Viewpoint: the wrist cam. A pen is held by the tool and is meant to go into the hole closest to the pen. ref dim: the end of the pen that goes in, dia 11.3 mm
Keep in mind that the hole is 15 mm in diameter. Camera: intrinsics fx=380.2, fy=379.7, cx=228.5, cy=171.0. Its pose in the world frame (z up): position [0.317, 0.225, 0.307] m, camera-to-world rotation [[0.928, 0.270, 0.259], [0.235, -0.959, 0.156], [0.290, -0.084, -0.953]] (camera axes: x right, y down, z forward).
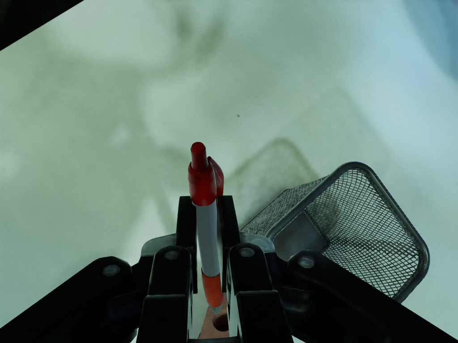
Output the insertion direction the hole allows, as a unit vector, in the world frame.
[0.43, -0.49, -0.76]
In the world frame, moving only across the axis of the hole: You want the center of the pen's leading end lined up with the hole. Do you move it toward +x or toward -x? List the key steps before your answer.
Move to the right ≈ 3.0 mm, along [0.87, 0.45, 0.20]
Move further from the camera ≈ 2.2 mm, along [-0.24, 0.74, -0.62]
x: 3.0 × 0.87 + 2.2 × -0.24 = 2.1 mm
So: +x
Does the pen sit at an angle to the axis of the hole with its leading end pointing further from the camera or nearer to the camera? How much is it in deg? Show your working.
Leading end at (216, 311)
50 mm back along its center line: (212, 273)
If it were straight, that would be at (208, 275)
The difference has a component of 1.8 px further from the camera
At about 1.73 px/mm, that's 1.8 / 1.73 = 1.0 mm
Its rear end leans asin(1.0 / 50) = 1° that way, so its leading end points nearer to the camera
So: 1 deg nearer
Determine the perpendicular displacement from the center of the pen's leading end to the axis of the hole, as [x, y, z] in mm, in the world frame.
[2.1, 3.0, -0.7]
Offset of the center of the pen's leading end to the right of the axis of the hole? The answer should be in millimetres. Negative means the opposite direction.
-3.0
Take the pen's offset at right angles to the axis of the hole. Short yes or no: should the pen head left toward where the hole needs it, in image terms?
No
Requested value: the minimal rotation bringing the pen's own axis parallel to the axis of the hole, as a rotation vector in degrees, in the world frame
[2, -2, 2]
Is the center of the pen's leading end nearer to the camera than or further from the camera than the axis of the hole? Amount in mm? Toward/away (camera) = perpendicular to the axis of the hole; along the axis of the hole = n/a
2.2 mm nearer
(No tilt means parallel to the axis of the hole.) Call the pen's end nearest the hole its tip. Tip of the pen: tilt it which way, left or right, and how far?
3° to the right
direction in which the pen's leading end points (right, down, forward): [0.02, 0.68, 0.74]
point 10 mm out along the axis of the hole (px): (222, 314)
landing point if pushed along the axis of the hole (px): (219, 324)
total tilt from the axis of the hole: 3 deg
